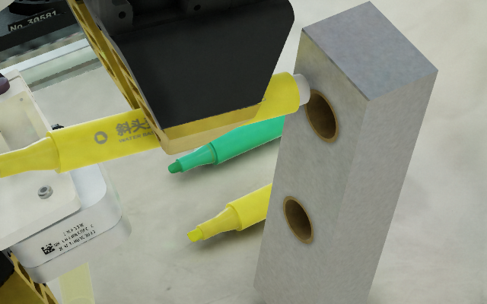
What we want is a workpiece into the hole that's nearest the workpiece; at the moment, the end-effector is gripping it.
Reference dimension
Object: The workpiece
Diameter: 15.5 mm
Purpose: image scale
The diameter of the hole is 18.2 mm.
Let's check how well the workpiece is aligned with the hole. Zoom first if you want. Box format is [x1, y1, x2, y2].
[230, 0, 430, 200]
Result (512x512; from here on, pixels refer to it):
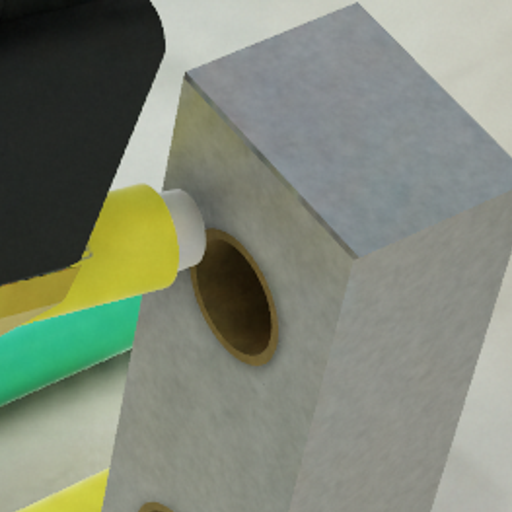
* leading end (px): (188, 226)
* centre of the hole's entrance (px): (233, 297)
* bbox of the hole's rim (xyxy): [196, 238, 271, 355]
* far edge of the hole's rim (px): (205, 308)
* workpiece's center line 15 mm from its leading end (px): (96, 250)
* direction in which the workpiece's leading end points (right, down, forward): [0.89, -0.24, 0.38]
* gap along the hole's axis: 2 mm
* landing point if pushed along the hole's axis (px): (200, 221)
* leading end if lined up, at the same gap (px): (221, 302)
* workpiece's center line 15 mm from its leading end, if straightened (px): (103, 263)
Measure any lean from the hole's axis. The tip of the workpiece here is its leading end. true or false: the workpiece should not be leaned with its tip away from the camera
false
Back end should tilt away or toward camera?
toward
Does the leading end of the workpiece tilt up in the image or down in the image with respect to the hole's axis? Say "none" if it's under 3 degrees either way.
down
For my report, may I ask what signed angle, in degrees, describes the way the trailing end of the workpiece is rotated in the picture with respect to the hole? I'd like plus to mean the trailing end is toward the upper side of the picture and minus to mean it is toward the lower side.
+8°
